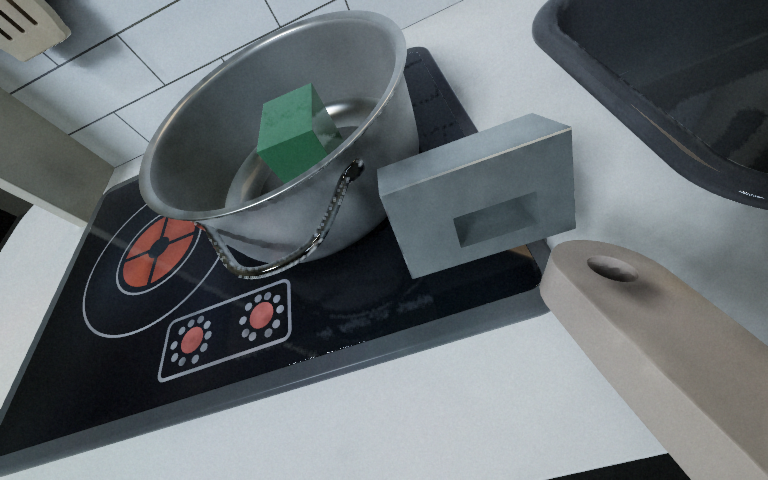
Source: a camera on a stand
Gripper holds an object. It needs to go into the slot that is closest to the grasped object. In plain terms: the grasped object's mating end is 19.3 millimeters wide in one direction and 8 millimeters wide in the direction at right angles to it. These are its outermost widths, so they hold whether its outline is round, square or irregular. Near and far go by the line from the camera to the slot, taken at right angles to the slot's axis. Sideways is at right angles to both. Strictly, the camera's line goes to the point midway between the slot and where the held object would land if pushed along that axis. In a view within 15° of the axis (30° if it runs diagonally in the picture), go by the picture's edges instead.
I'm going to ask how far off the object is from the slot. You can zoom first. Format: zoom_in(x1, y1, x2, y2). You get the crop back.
zoom_in(388, 80, 768, 460)
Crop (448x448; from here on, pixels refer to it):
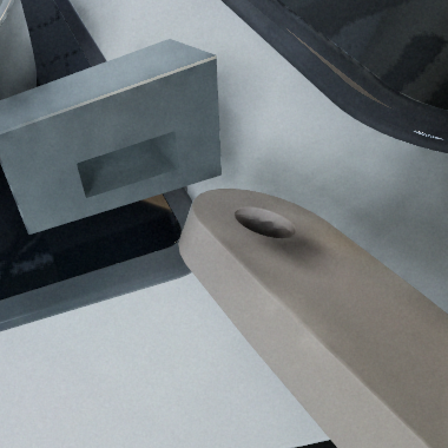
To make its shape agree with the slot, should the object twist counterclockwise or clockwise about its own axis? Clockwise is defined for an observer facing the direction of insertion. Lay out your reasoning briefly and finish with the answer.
Across its leading end, its midline runs from (210,225) to (225,187)
Matched to the slot, that would run from (218,224) to (217,189)
So it's rolled about 21° clockwise
So: Counterclockwise
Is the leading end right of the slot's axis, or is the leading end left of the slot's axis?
Right
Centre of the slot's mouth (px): (128,166)
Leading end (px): (217,207)
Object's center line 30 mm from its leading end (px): (382,369)
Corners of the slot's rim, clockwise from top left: (76,163), (175,130), (179,168), (85,198)
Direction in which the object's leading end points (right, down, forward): [-0.06, -0.51, 0.86]
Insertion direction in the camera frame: [-0.05, -0.51, 0.86]
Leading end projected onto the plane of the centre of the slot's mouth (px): (172,162)
